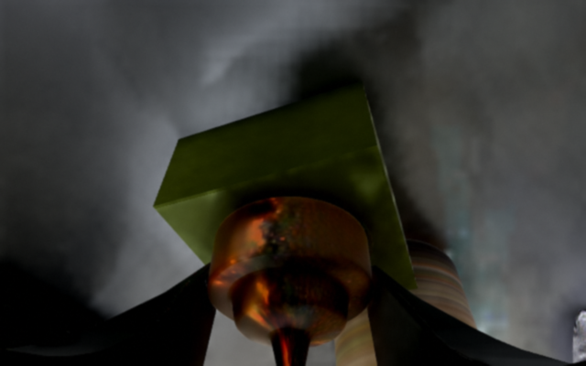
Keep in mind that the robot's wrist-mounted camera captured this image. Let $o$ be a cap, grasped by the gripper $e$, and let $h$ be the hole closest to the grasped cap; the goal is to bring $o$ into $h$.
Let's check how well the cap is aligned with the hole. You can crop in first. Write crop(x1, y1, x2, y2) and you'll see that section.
crop(80, 46, 400, 366)
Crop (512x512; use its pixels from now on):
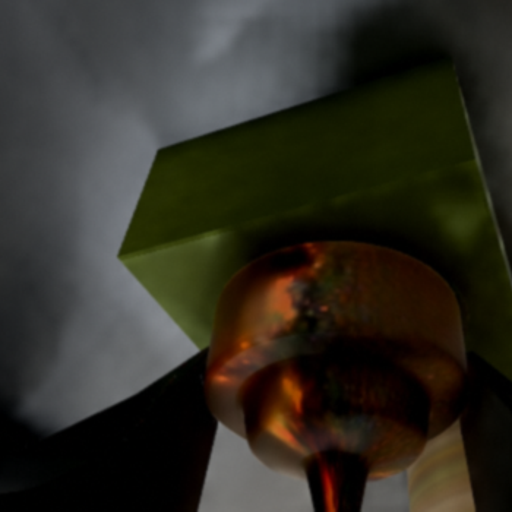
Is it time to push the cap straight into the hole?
Not yet. Swing the cap's back end 2 degrees towards the camera, pivoting on its leading end. Shift the cap 2.7 mm right and 6.0 mm away from the camera. Then push it straight in.
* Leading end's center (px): (337, 321)
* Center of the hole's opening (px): (348, 327)
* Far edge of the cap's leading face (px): (337, 384)
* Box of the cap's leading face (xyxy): [215, 239, 459, 384]
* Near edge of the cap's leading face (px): (337, 239)
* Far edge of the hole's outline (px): (347, 392)
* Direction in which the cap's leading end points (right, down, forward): [0.01, -0.71, 0.71]
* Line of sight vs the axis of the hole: 53 degrees
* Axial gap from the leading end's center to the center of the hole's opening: 2.9 mm
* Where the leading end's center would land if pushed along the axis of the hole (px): (337, 312)
